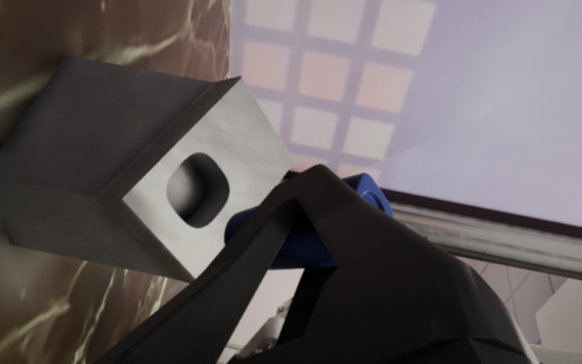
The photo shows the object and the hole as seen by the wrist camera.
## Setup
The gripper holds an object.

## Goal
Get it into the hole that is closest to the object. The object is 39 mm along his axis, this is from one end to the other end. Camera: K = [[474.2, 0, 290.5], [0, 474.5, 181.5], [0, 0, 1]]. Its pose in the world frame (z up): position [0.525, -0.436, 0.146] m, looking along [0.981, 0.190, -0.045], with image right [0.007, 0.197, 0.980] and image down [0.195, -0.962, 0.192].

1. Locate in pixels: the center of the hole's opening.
[199, 190]
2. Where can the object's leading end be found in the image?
[245, 241]
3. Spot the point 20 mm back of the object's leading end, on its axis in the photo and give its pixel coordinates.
[304, 229]
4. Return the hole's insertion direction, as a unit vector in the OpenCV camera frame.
[-0.71, -0.01, 0.70]
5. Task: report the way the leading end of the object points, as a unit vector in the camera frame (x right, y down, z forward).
[-0.76, 0.22, 0.61]
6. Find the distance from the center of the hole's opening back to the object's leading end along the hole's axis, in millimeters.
29.0 mm
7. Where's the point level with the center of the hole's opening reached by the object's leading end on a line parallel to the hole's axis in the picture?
[185, 232]
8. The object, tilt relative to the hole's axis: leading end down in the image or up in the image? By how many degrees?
Down, 14°
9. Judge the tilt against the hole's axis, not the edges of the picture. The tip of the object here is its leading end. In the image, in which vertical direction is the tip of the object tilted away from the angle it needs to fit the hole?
Down
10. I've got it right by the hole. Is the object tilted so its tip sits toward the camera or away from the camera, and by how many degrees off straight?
Tip toward the camera, 4°
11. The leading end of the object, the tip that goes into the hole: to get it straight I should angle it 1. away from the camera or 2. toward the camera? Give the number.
1
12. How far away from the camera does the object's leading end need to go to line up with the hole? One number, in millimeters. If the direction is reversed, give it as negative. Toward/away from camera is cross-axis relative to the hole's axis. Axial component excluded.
3.7
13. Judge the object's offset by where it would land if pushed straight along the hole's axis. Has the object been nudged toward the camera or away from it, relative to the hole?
Toward it
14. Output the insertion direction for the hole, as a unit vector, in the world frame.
[0.68, 0.00, -0.73]
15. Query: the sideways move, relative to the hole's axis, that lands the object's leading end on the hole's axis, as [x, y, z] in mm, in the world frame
[1.2, 13.8, 1.1]
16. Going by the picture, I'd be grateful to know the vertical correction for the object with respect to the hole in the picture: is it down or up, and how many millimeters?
Up, 13.4 mm
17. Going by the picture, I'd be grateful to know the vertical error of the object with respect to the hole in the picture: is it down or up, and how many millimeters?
Down, 13.4 mm
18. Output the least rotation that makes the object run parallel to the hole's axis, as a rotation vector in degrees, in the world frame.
[10, -2, 10]
